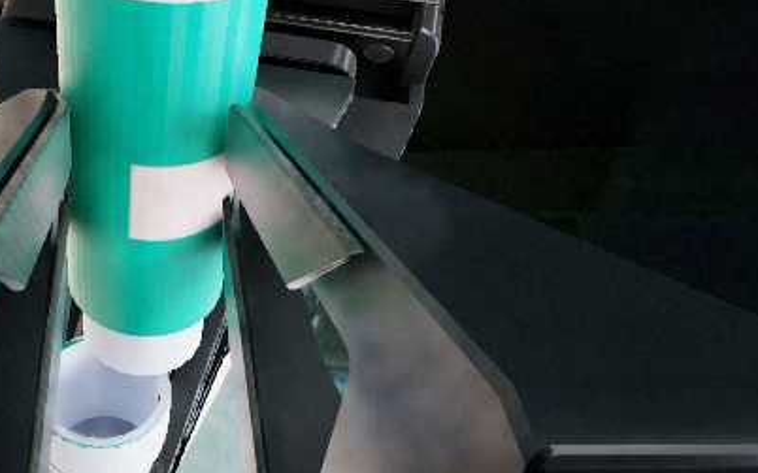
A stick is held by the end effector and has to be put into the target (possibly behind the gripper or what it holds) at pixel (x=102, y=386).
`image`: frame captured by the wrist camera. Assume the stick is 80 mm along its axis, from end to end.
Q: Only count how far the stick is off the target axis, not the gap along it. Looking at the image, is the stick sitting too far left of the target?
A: No
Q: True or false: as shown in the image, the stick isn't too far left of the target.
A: True
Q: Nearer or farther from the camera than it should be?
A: farther
